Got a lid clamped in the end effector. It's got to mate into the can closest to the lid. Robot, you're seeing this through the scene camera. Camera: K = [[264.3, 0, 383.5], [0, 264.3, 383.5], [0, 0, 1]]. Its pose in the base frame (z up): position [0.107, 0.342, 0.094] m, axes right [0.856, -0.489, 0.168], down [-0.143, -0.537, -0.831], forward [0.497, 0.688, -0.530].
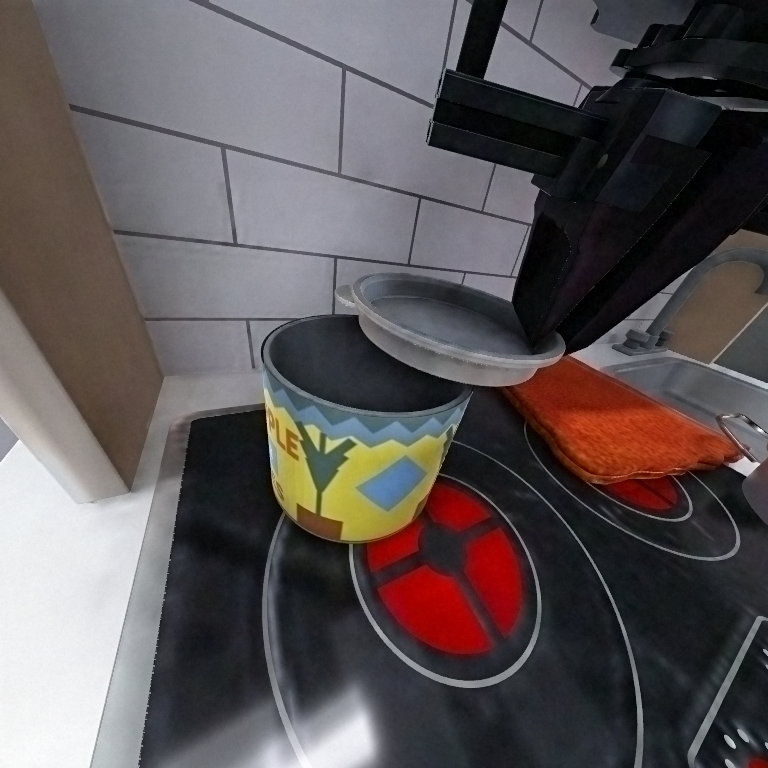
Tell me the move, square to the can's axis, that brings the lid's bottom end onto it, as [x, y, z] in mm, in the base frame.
[-24.2, 3.8, 0.0]

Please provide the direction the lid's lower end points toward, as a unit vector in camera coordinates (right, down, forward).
[-0.20, 0.80, 0.57]

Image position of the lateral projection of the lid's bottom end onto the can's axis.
(376, 332)

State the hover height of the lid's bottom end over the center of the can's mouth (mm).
6.0

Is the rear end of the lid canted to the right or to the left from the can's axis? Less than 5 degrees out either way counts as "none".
none

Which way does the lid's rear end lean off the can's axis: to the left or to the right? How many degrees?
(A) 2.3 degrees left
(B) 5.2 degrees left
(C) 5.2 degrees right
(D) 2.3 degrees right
D

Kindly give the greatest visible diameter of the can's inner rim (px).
200

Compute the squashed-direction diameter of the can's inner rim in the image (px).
90

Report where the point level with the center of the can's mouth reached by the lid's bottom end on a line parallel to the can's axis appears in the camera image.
(440, 350)

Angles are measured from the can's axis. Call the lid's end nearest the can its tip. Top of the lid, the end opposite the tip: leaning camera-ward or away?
Camera-ward

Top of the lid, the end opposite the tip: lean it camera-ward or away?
Away

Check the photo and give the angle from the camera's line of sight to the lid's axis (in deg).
69.2

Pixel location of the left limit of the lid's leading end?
(361, 311)

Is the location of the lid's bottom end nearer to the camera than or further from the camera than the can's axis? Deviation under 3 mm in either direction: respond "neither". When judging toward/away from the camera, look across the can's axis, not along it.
further

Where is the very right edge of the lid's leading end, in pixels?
(531, 356)

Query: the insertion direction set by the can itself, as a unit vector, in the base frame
[0.00, 0.00, -1.00]

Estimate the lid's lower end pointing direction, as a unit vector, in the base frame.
[0.00, 0.06, -1.00]

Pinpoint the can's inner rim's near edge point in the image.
(344, 405)

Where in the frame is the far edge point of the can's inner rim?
(388, 321)

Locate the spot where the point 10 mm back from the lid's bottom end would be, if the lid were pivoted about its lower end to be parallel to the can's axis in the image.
(454, 303)

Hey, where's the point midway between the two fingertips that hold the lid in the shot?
(535, 327)

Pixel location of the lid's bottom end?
(445, 333)

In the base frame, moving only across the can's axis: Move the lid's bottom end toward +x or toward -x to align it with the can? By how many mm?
24.2 mm -x
